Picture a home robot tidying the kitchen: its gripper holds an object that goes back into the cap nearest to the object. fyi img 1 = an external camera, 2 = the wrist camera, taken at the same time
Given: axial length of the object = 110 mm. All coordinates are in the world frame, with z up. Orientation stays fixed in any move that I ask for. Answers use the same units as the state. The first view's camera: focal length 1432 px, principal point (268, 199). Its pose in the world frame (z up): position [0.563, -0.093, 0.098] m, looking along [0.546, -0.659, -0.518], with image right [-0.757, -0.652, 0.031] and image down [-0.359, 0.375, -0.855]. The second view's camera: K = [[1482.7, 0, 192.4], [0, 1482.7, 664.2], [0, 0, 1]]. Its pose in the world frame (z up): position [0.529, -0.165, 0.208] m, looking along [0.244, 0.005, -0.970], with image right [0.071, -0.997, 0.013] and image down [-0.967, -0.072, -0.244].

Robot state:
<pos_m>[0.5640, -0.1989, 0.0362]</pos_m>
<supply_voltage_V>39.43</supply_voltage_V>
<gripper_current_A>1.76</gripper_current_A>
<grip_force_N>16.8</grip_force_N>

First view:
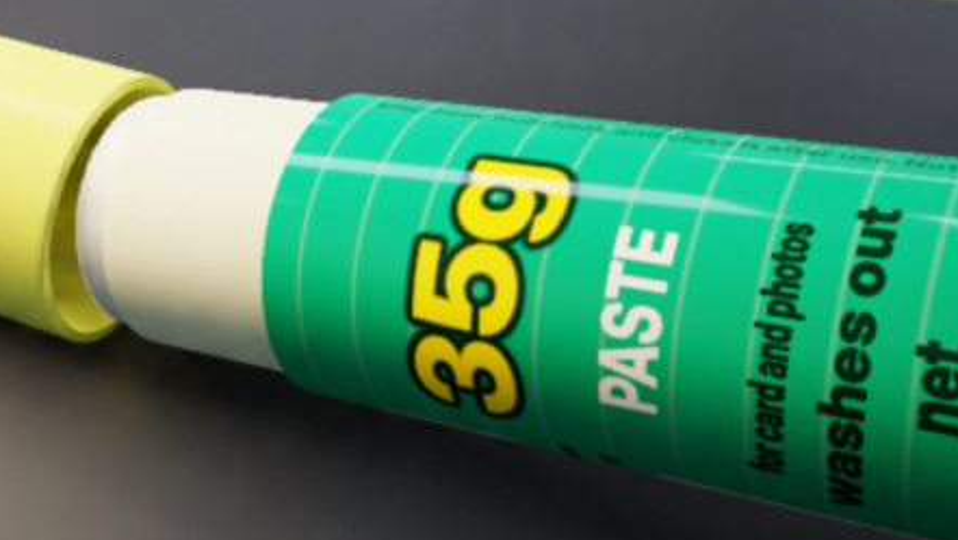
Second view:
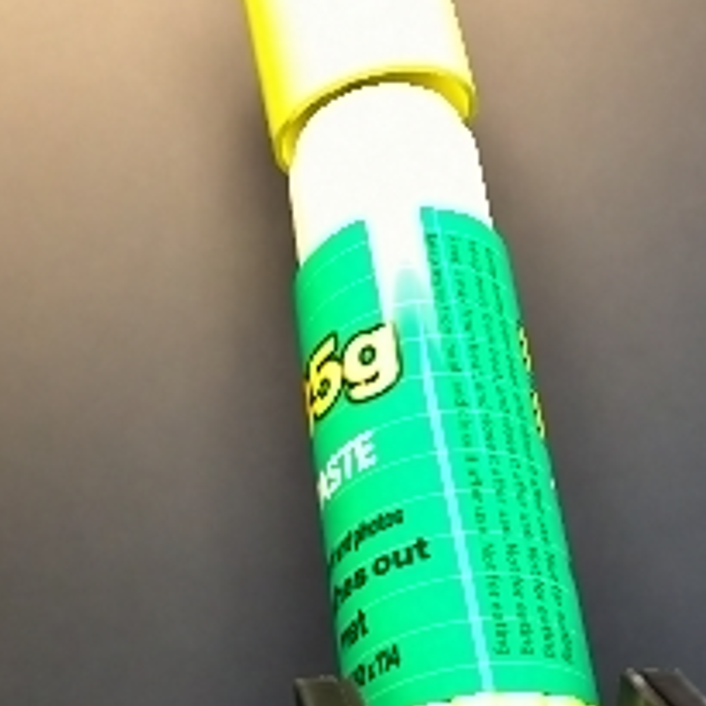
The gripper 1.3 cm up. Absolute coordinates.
[0.5640, -0.1989, 0.0492]
